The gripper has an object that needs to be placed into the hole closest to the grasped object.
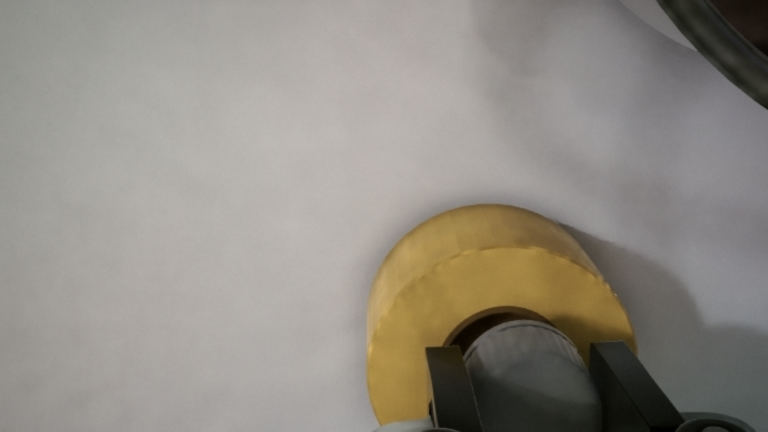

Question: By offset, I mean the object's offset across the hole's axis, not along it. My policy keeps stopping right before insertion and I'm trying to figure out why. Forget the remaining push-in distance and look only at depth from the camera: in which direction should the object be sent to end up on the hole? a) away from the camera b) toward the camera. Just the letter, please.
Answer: a
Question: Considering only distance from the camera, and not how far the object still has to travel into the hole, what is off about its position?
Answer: It is too close to the camera
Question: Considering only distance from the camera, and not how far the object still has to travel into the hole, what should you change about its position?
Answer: Move it farther from the camera
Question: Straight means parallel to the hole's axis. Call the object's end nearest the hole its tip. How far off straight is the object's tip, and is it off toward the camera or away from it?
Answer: 3.7°, away from the camera
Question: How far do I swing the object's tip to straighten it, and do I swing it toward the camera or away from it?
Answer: 3.7°, toward the camera
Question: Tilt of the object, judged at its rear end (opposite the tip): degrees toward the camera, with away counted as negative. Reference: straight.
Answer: 3.7°
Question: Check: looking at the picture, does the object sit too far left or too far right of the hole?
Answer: Too far right
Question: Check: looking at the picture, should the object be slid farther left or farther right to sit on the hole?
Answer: Farther left
